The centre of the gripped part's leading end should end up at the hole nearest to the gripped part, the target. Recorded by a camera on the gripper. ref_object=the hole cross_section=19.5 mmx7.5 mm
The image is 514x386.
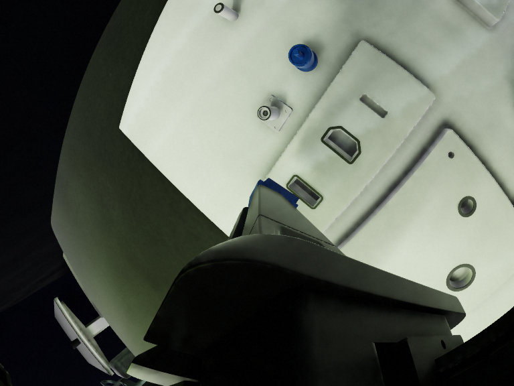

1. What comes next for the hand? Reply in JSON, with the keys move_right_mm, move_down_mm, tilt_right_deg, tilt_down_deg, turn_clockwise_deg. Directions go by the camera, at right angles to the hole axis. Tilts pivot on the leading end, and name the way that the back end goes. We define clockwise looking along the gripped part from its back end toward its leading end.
{"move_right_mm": 4.6, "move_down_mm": 7.7, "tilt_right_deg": -2, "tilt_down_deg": -3, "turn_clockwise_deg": 5}

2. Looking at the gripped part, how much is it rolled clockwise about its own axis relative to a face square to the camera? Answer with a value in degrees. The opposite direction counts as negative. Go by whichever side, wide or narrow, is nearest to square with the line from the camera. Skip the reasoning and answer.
-10
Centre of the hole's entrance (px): (304, 192)
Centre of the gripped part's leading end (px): (280, 192)
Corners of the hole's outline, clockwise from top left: (295, 177), (320, 198), (313, 207), (288, 186)
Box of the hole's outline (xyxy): [288, 177, 320, 207]
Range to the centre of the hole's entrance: 14.6 cm
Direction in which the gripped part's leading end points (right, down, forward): [0.40, -0.34, 0.85]
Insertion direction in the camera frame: [0.43, -0.29, 0.86]
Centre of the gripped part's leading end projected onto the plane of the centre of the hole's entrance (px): (297, 178)
